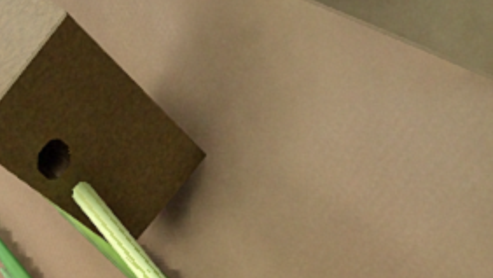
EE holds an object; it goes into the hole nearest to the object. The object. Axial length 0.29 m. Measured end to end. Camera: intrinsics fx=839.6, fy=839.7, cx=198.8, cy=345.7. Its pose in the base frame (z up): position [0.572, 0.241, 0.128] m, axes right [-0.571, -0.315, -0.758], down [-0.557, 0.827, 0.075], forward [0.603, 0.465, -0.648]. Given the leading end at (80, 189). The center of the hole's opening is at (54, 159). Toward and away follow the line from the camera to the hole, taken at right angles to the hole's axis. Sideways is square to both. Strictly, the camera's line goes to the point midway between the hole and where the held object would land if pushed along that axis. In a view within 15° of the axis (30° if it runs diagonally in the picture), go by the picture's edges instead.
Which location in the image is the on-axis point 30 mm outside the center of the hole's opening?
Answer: (132, 230)
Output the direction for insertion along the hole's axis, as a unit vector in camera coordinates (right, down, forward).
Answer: [-0.57, -0.56, 0.60]
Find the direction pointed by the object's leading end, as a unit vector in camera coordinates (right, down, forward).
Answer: [-0.49, -0.60, 0.63]
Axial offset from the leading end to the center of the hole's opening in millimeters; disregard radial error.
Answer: 1.0 mm
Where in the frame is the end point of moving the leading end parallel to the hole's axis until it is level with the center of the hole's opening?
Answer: (77, 187)
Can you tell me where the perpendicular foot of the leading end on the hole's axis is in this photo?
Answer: (56, 161)
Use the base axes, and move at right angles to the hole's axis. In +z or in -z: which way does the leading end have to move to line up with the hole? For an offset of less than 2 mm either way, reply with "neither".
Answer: +z
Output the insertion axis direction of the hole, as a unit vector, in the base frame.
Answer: [1.00, 0.00, 0.00]
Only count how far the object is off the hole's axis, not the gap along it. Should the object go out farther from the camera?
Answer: No
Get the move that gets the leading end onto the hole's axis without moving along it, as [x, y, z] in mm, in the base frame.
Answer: [0.0, -5.8, 7.1]
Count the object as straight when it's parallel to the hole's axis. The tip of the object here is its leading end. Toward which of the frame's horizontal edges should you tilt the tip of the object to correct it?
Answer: Toward the bottom edge
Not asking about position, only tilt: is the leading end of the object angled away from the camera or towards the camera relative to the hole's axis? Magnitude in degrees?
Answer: 3° away
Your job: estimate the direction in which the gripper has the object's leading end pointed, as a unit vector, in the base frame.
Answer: [1.00, -0.05, -0.08]
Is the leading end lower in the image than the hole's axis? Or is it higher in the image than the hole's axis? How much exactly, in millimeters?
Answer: 1.0 mm lower
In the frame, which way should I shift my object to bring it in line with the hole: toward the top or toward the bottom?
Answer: top
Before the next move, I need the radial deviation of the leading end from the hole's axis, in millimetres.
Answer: 9.2
